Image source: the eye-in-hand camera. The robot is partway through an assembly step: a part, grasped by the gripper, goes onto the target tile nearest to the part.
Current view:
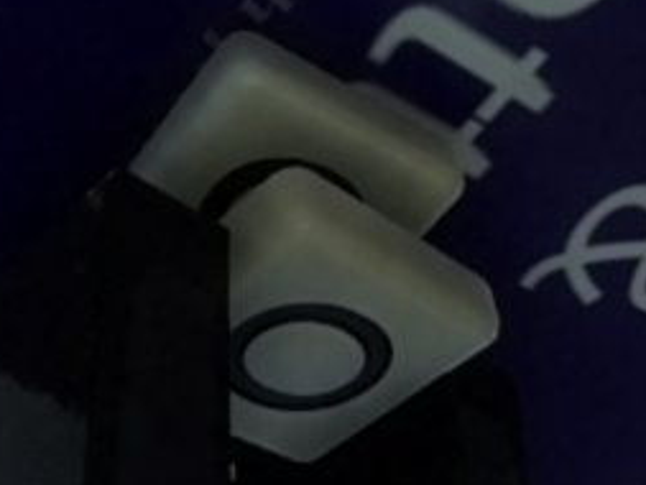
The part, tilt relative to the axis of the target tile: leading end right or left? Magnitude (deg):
right, 1.1°
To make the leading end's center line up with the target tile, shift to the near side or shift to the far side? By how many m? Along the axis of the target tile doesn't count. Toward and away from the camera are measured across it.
near side, 0.003 m
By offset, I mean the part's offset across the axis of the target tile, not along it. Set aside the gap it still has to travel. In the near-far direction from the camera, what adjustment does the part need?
Move it nearer the camera.
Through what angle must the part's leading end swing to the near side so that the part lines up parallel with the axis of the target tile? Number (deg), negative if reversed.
-6.4
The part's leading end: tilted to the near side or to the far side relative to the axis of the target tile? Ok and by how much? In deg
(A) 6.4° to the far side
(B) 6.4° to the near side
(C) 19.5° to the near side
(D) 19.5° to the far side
B
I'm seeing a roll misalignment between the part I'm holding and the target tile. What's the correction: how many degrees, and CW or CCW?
7.3° CCW
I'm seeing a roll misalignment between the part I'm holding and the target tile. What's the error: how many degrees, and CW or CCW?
7.3° CW
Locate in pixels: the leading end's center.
[296, 306]
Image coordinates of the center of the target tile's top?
[281, 226]
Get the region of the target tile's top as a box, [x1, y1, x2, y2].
[81, 54, 480, 362]
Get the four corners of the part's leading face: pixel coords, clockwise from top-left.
[88, 328], [291, 154], [499, 285], [300, 423]
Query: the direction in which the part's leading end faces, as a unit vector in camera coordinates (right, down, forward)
[-0.13, -0.75, 0.64]
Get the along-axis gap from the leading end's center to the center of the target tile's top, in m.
0.005 m
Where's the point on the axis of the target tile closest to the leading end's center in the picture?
[290, 277]
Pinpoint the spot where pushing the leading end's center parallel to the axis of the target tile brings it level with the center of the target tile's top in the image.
[287, 255]
